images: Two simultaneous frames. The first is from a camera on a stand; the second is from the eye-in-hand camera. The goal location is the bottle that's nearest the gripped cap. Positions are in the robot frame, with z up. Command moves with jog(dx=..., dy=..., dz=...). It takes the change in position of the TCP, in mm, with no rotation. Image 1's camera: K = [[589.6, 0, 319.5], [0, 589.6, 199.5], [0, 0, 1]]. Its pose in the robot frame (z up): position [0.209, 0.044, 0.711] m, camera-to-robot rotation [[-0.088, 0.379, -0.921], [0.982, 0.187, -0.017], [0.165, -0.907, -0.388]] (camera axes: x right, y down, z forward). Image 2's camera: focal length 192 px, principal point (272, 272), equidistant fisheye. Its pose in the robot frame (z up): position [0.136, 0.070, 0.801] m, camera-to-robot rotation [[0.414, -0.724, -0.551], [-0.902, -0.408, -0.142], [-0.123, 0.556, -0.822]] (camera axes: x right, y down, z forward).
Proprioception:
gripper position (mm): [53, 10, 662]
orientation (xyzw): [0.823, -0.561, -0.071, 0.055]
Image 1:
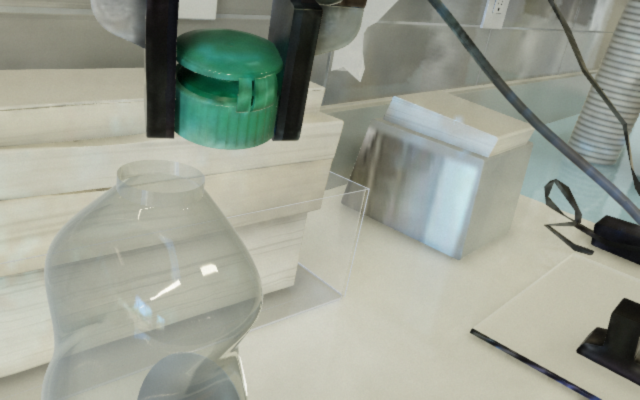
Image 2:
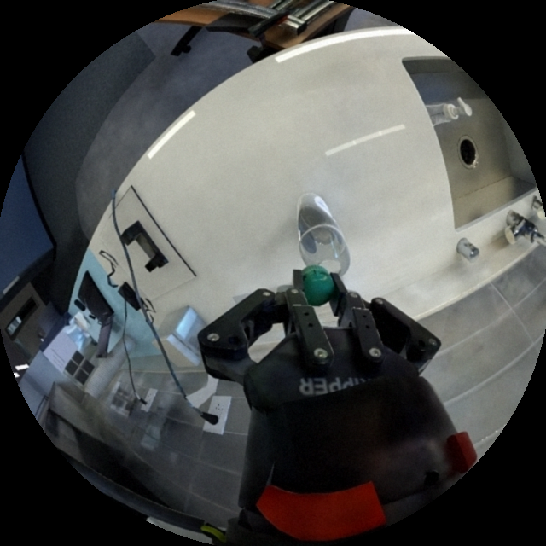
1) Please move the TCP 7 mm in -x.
jog(dx=-7, dy=0, dz=0)
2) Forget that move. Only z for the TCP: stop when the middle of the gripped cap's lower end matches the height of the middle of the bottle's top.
jog(dx=0, dy=0, dz=-20)
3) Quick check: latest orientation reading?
[0.823, -0.561, -0.071, 0.055]
